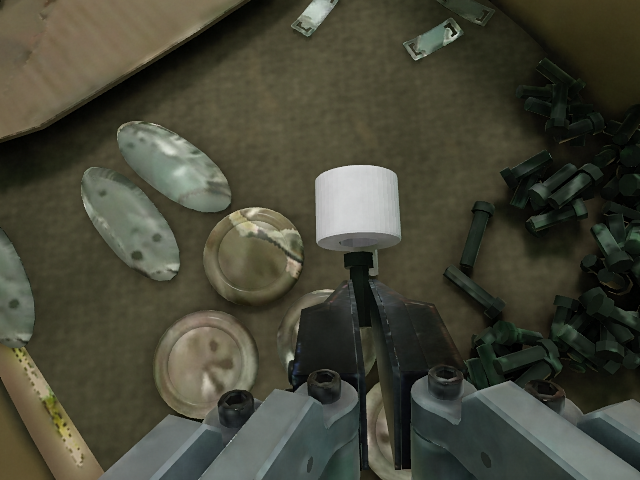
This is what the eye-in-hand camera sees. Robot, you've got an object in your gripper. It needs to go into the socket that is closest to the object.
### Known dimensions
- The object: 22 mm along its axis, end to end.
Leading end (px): (358,254)
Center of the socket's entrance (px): (358,242)
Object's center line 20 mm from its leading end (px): (362,322)
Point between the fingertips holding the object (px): (359,286)
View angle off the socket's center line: 77 degrees
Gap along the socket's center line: 3.0 mm
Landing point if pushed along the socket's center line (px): (358,244)
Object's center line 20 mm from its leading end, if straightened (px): (361,322)
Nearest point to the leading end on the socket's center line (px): (359,252)
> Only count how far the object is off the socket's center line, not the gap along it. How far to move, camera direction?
2.6 mm toward the camera.
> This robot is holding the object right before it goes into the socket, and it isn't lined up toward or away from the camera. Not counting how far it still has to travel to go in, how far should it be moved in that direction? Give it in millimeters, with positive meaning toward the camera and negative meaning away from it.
+2.6 mm
